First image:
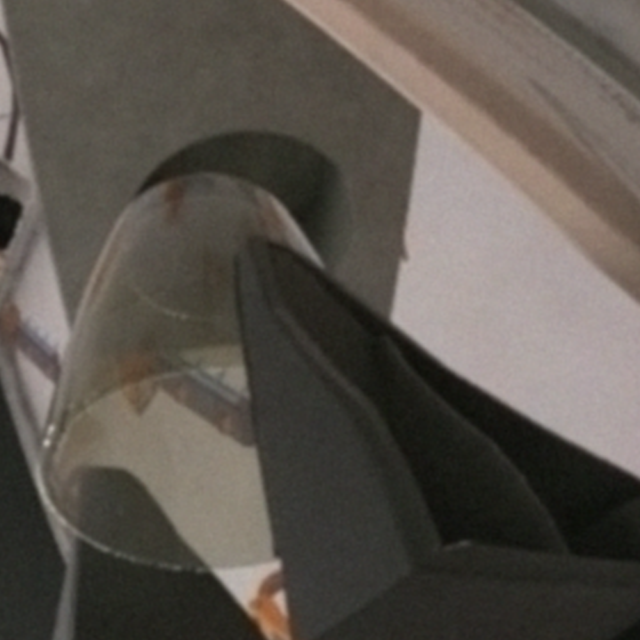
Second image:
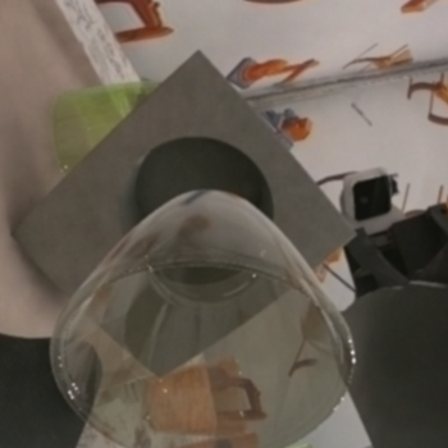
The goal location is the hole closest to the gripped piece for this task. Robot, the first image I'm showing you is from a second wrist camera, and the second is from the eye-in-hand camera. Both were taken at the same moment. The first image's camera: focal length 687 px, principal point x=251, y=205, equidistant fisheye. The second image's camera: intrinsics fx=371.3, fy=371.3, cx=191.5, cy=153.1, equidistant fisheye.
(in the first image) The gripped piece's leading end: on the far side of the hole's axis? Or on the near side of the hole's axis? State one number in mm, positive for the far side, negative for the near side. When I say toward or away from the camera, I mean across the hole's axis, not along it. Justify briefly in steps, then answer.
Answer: The first image: leading end at x=204, y=255, hole at x=242, y=232
The second image: leading end at x=208, y=250, hole at x=195, y=215
Let g be the gap along the axis, d the offset away from the first image's camera, and s the offset to the right in the first image
s ≈ -12.2 mm
In the first image it looks 4.2 mm out along the axis: 0.61 g + 0.79 d + 0.04 s = 4.2
In the second image it looks 13.9 mm out along the axis: 0.3 g - 0.79 d - 0.54 s = 13.9
Solving: g = 13.2 mm, d = -4.2 mm
=> -4.2

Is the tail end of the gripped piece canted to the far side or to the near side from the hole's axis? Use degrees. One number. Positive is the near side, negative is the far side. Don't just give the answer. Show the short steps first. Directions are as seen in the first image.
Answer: Leading end at x=204, y=255
50 mm back along its center line: x=213, y=383
If it were straight, that would be at x=222, y=389
The difference has a component of 6.7 px to the near side
At about 2.75 px/mm, that's 6.7 / 2.75 = 2.4 mm
Its tail end leans asin(2.4 / 50) = 3° that way, so its leading end points to the far side
=> 3

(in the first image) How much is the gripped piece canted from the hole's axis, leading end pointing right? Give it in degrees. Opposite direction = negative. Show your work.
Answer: Leading end at x=204, y=255
50 mm back along its center line: x=213, y=383
If it were straight, that would be at x=222, y=389
The difference has a component of 7.5 px left
At about 4.33 px/mm, that's 7.5 / 4.33 = 1.7 mm
Its tail end leans asin(1.7 / 50) = 2° that way, so its leading end points right
=> 2

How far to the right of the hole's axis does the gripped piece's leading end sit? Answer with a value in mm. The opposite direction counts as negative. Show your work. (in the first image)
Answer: Leading end at x=204, y=255, hole at x=242, y=232
Gap along the axis ≈ 13.1 mm
Pushed straight in, it lands at x=201, y=227
Its miss has a component of 40.3 px left
Scale that way ≈ 3.3 px/mm
Offset = 40.3 / 3.3 = 12.2 mm
=> -12.2
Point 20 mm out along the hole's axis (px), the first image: x=251, y=275
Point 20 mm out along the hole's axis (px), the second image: x=193, y=230
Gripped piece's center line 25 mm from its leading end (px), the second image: x=207, y=280
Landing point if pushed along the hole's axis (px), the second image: x=208, y=239

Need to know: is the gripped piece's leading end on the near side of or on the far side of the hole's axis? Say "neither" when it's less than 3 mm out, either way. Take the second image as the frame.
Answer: Far side
